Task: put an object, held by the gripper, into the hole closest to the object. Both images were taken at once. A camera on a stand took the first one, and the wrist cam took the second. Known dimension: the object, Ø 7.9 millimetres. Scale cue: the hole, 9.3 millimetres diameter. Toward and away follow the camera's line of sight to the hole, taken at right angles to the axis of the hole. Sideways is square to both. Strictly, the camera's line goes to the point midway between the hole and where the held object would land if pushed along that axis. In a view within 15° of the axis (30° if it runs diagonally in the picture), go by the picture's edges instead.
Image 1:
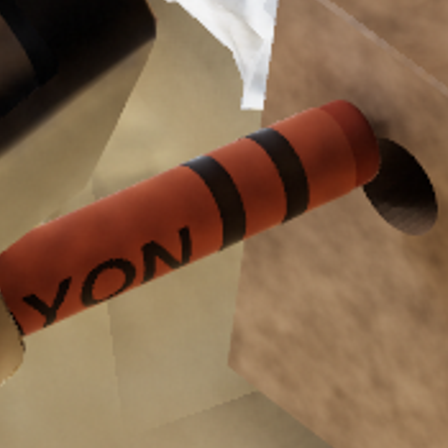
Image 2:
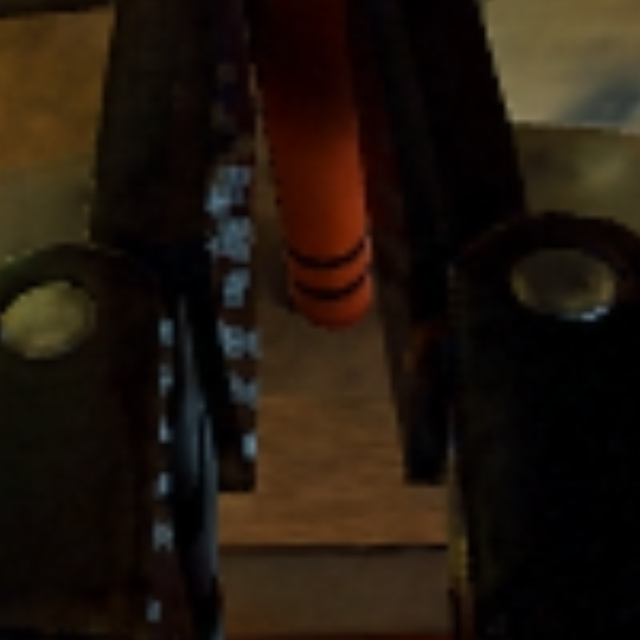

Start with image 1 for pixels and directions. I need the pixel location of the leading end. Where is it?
[357, 138]
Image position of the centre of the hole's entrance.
[397, 186]
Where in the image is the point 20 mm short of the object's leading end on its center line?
[163, 223]
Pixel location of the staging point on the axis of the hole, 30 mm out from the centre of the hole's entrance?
[149, 352]
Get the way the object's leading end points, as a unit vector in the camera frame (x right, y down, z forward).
[0.79, -0.39, 0.47]
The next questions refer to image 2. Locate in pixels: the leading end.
[332, 297]
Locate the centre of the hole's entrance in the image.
[304, 269]
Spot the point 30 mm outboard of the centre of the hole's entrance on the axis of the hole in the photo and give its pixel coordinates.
[219, 122]
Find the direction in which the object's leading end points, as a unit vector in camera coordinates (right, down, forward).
[0.10, 0.50, 0.86]
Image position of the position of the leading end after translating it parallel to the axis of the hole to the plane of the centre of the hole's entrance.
[336, 304]
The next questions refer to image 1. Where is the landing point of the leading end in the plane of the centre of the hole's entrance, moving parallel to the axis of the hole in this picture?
[371, 129]
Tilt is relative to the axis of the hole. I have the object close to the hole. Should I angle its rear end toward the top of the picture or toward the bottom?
Bottom
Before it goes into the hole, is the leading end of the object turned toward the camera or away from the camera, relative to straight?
toward
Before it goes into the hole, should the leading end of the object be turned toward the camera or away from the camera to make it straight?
away
